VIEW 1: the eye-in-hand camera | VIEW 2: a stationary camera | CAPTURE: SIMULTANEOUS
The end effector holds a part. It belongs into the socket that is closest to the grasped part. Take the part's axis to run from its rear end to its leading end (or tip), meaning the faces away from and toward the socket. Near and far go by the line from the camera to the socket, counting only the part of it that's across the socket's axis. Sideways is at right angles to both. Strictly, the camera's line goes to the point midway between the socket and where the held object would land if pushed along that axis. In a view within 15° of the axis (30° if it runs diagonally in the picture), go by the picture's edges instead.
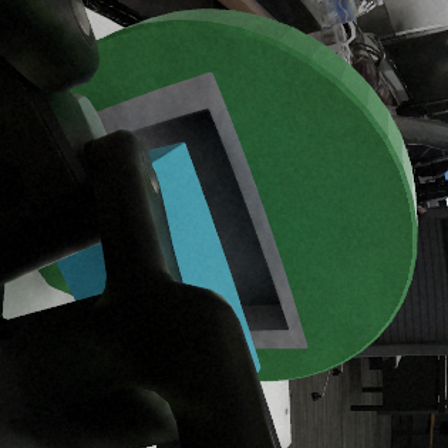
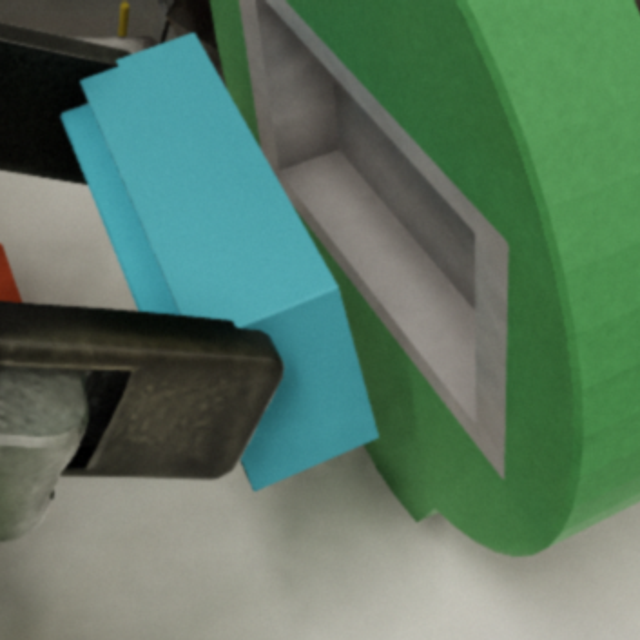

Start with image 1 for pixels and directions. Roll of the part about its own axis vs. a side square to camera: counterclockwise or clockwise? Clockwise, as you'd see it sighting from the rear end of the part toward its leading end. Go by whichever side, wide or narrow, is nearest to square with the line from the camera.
clockwise

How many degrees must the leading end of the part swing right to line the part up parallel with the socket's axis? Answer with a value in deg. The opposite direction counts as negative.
-9

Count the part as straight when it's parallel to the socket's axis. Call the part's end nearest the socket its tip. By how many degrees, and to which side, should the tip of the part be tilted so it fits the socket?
9° to the left

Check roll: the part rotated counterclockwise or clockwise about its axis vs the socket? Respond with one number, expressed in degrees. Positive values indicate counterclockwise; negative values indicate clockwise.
0
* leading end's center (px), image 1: (177, 268)
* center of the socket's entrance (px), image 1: (194, 240)
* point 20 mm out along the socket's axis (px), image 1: (165, 285)
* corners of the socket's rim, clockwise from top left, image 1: (89, 145), (208, 108), (289, 330), (183, 331)
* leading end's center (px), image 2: (282, 225)
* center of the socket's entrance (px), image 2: (360, 197)
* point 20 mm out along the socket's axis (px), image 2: (239, 241)
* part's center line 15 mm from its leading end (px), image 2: (187, 263)
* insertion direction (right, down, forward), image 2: [0.87, -0.36, 0.34]
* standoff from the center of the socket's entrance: 13 mm
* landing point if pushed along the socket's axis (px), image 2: (360, 197)
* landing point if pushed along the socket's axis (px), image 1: (195, 240)

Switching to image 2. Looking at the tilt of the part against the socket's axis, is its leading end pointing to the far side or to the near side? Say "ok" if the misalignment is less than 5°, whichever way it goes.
near side
